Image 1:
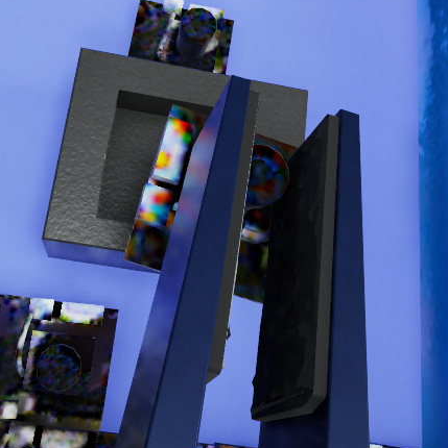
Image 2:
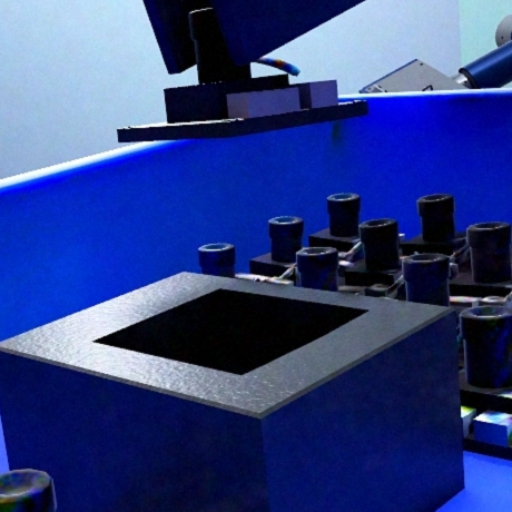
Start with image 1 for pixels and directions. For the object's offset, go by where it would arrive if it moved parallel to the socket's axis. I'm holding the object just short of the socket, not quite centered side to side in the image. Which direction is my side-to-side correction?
Leftward.

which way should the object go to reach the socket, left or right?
left

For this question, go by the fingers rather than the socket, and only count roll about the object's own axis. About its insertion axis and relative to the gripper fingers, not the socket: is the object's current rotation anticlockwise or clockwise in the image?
clockwise

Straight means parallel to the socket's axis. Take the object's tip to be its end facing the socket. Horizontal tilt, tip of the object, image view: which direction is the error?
Left

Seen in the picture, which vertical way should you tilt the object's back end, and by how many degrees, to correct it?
Up, 4°

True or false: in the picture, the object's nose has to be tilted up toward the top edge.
False

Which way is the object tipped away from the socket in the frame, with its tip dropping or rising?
rising

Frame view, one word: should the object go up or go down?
up

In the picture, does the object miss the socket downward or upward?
It misses downward in the picture.

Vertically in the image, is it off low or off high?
Low

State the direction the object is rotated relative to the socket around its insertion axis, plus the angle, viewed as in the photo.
clockwise, 8°

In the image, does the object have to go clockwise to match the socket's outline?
No.

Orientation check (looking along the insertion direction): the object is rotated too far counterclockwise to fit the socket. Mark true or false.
False
